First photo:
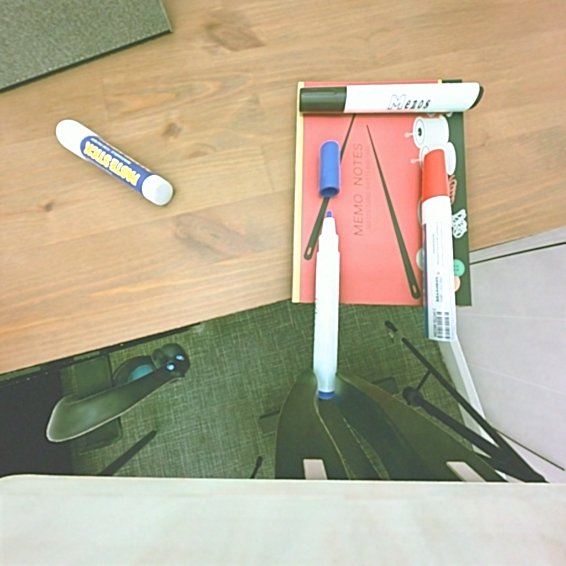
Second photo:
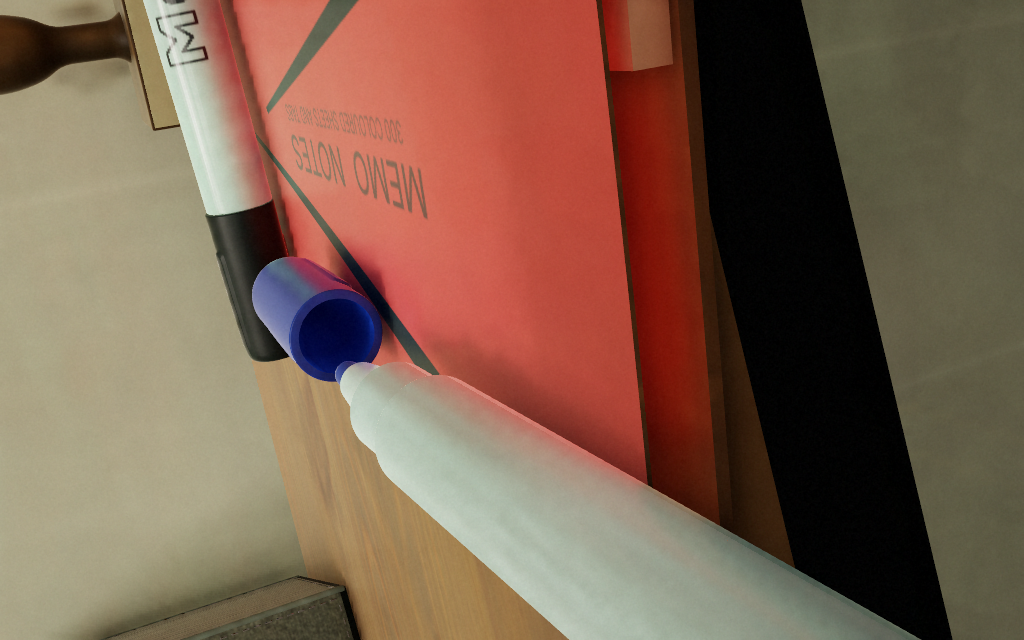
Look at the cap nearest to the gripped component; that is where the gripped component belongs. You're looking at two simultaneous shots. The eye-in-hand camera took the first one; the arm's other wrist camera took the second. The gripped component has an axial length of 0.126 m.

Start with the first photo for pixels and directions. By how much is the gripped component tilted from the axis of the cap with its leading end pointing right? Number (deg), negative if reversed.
1
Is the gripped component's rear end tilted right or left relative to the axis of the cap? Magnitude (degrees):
Left, 1 degree
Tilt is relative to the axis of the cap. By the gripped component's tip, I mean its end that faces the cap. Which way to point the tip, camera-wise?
Away from the camera.
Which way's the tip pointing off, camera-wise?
Toward the camera.
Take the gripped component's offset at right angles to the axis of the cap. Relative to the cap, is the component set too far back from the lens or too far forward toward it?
Too far forward toward the lens, 3 mm.
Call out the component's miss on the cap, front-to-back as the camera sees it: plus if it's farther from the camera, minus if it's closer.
-3 mm
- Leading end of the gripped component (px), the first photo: (329, 211)
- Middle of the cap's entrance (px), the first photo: (329, 192)
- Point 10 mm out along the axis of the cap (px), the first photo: (329, 205)
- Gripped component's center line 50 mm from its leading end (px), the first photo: (327, 283)
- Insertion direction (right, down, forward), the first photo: [0.03, -0.99, 0.10]
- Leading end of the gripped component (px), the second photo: (345, 372)
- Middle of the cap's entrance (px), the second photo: (337, 336)
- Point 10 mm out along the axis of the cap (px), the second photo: (354, 352)
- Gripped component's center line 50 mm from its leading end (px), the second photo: (518, 495)
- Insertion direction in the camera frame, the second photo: [-0.42, -0.22, 0.88]
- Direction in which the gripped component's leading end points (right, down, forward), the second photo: [-0.49, -0.20, 0.85]
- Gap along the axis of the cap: 16 mm
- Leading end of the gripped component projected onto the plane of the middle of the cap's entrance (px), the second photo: (318, 345)
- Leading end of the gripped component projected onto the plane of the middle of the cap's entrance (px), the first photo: (329, 189)
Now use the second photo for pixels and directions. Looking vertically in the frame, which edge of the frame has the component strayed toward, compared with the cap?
The bottom edge
